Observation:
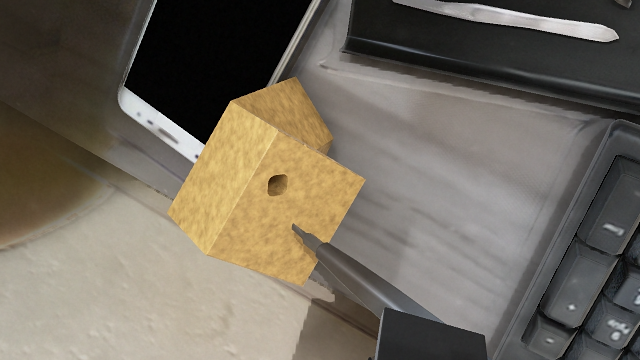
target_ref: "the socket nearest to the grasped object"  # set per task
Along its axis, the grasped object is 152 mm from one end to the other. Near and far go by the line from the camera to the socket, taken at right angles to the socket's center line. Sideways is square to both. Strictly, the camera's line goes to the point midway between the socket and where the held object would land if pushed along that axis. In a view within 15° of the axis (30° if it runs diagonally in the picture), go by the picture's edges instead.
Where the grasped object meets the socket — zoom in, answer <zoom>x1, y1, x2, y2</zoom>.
<zoom>190, 110, 400, 320</zoom>
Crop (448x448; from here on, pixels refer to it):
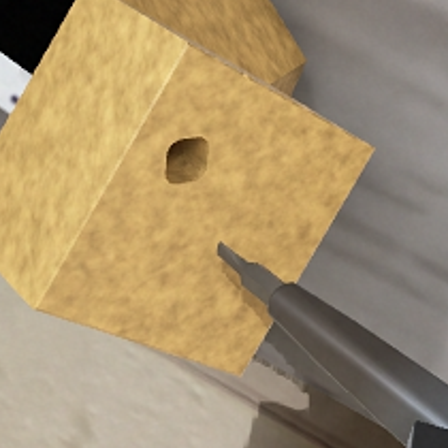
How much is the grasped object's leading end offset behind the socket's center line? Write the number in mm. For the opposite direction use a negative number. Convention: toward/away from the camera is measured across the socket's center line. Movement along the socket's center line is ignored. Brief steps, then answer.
Leading end at (218, 247), socket at (187, 160)
Gap along the axis ≈ 28.1 mm
Pushed straight in, it lands at (129, 175)
Its miss has a component of 35.8 px toward the viewer
Scale that way ≈ 4.53 px/mm
Offset = 35.8 / 4.53 = 7.9 mm
Answer: -7.9
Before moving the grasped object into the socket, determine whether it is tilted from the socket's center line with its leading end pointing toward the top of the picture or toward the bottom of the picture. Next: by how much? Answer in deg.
0 deg
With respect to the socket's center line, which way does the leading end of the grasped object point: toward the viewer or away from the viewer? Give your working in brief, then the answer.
If it were straight, the grasped object would be seen about 43° from end-on
It's seen about 55° from end-on
Its rear end leans 55 - 43 = 12° away from the viewer, so its leading end points toward the viewer
Answer: Toward
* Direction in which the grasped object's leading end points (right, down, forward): [-0.67, -0.47, 0.58]
